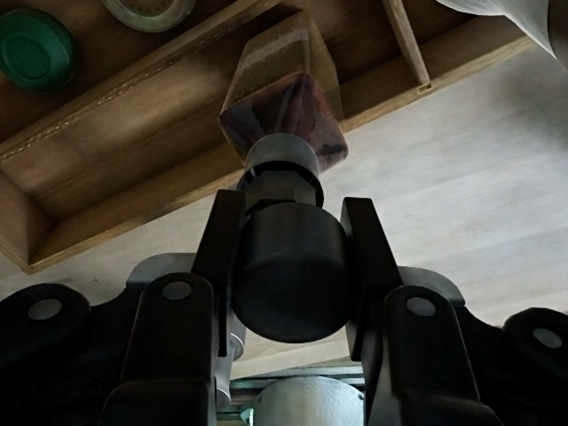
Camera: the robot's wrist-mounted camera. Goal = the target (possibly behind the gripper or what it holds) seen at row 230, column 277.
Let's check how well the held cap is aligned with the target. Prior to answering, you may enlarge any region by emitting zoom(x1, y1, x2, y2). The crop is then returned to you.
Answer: zoom(210, 60, 480, 330)
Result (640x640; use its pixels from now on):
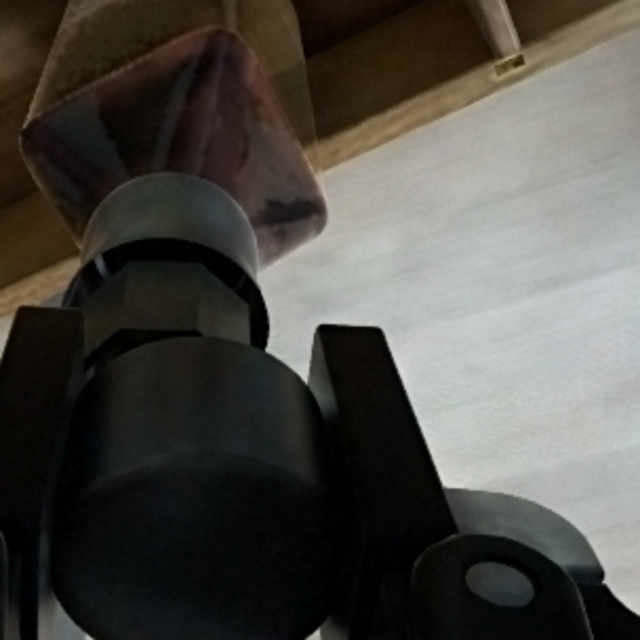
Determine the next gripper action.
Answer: Tilt the held cap's tail end 2° further from the camera, pivoting on its leading end. Move the held cap 4.2 mm to the left and 5.2 mm further from the camera. Then push it straight on.
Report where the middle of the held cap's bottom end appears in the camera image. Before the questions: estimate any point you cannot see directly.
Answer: (196, 444)
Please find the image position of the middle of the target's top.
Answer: (159, 402)
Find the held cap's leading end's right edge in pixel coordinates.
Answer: (327, 450)
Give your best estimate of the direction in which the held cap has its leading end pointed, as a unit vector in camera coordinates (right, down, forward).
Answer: [0.02, -0.57, 0.82]
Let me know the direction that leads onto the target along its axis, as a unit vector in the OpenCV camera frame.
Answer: [0.04, -0.60, 0.80]
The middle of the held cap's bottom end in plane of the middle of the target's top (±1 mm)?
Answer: No
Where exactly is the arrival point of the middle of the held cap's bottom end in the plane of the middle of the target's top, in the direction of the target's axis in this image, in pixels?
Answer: (199, 369)
